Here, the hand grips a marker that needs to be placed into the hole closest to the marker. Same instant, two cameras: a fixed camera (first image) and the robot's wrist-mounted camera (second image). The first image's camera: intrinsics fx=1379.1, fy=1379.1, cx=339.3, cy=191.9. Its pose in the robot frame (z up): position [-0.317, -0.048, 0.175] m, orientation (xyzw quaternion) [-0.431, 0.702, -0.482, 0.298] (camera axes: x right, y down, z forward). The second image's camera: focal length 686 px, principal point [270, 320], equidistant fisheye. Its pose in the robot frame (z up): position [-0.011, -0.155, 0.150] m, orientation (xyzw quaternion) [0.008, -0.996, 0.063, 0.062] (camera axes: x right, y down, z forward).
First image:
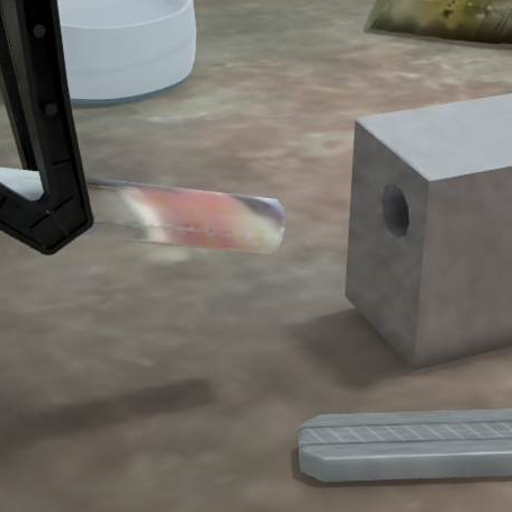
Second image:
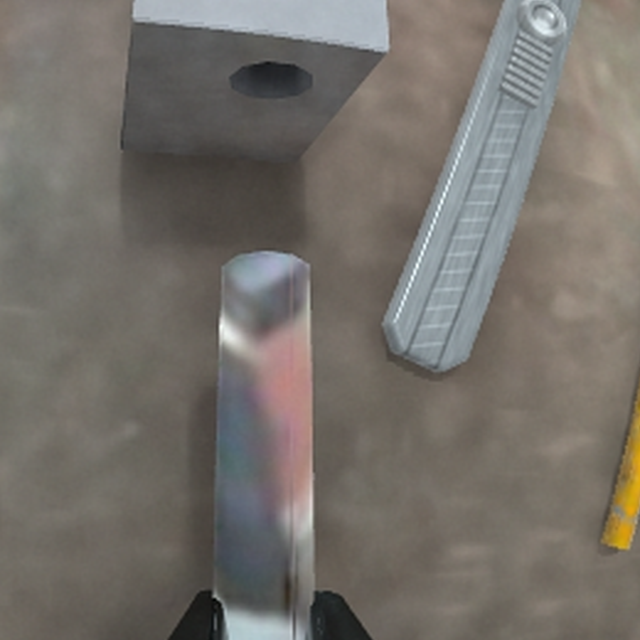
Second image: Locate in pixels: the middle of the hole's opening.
[271, 81]
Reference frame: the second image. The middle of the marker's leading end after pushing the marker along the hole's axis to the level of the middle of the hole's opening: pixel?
[268, 77]
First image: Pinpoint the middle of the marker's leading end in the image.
[272, 226]
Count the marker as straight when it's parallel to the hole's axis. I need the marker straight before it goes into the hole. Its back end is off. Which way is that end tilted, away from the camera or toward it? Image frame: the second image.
Toward the camera.
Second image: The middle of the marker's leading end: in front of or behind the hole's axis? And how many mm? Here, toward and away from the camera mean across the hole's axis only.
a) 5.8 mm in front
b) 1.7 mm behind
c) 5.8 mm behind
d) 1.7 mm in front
d
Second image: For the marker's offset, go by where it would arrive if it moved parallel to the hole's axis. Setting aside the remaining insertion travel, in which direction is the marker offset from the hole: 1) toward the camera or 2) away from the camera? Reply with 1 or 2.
1
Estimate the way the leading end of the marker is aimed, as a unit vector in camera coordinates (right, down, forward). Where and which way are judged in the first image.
[0.87, 0.10, 0.47]
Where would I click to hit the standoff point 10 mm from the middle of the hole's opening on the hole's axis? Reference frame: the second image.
[270, 132]
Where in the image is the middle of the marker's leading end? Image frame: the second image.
[266, 271]
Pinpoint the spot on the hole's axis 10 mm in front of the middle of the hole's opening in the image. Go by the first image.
[361, 217]
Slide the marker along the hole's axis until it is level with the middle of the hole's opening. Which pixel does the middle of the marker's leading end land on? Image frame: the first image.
[393, 203]
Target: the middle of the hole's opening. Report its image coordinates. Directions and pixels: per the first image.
[395, 210]
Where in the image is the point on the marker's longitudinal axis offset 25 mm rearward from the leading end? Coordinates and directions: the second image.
[265, 424]
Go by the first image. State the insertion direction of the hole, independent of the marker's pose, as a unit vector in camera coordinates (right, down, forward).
[0.89, -0.16, 0.42]
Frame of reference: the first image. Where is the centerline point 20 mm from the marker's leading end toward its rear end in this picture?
[199, 219]
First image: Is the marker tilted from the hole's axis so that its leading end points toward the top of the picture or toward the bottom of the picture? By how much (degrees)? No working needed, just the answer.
down, 15°
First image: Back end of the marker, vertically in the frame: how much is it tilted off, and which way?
15°, up
